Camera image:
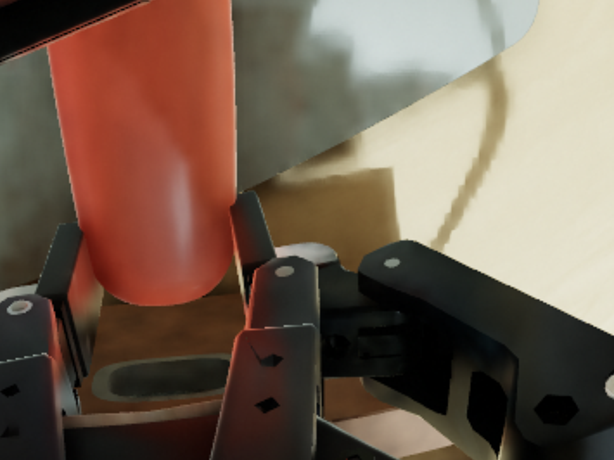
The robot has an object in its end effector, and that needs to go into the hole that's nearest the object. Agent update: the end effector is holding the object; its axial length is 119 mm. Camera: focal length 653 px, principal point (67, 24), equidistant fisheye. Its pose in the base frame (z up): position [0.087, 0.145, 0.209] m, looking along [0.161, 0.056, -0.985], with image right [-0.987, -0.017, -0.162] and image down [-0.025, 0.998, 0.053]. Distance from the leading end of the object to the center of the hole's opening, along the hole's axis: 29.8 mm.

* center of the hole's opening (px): (171, 377)
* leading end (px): (165, 299)
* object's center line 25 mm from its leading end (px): (157, 208)
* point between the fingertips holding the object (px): (163, 242)
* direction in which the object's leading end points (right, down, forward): [0.12, 0.99, 0.09]
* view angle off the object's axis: 60°
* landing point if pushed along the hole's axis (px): (173, 394)
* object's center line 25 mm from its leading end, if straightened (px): (155, 206)
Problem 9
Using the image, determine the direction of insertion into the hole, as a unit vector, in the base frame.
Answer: [-0.15, 0.99, 0.00]
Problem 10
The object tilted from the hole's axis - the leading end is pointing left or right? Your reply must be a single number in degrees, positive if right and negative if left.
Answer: -1
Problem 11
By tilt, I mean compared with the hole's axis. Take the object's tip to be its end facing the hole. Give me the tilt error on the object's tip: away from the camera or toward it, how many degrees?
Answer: Away from the camera, 3°
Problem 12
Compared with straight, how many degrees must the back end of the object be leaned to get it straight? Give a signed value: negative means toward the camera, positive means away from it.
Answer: +3°
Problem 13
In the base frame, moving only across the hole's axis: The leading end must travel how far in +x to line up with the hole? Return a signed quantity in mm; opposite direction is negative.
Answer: 1
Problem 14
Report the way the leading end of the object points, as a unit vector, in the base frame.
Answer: [-0.13, 0.99, -0.06]
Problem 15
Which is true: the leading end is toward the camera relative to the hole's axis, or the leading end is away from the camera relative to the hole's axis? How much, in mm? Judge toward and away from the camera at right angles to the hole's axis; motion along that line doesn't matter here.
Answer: toward, 9 mm
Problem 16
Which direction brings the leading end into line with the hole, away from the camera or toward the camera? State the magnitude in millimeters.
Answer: away, 9 mm
